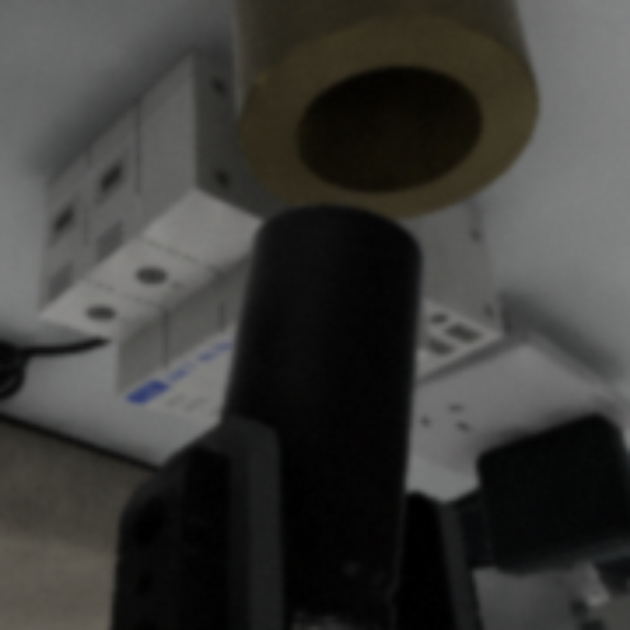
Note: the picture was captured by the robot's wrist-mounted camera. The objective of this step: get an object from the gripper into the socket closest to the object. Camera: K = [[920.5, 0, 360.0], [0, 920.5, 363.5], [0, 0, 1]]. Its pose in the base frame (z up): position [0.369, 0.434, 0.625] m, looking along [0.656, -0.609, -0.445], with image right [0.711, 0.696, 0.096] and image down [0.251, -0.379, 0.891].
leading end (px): (339, 251)
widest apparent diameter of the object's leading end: 175 px
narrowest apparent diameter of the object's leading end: 92 px
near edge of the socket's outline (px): (384, 67)
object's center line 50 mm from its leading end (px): (301, 535)
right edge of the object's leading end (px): (426, 255)
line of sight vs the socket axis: 50°
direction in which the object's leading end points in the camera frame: [0.10, -0.90, 0.42]
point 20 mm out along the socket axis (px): (402, 228)
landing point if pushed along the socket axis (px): (329, 157)
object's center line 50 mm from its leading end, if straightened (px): (367, 533)

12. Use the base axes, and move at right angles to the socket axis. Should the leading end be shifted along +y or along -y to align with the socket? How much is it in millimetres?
+y, 11.1 mm

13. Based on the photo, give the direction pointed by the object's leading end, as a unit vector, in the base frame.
[0.12, 0.16, -0.98]

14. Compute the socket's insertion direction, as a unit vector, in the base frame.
[0.00, 0.00, -1.00]

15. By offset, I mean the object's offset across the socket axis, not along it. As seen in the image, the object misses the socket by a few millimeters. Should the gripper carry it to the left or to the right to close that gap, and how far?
To the right, 11.2 mm

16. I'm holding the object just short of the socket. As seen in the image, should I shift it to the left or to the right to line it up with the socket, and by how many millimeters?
To the right, 11.2 mm

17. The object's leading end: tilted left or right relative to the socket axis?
right

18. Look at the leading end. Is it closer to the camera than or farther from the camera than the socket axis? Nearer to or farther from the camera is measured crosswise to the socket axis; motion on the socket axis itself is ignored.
farther

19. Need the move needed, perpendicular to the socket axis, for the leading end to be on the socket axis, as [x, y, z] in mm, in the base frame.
[4.3, 11.1, 0.0]

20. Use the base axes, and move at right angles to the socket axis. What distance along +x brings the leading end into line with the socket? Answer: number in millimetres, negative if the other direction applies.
4.3
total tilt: 11°
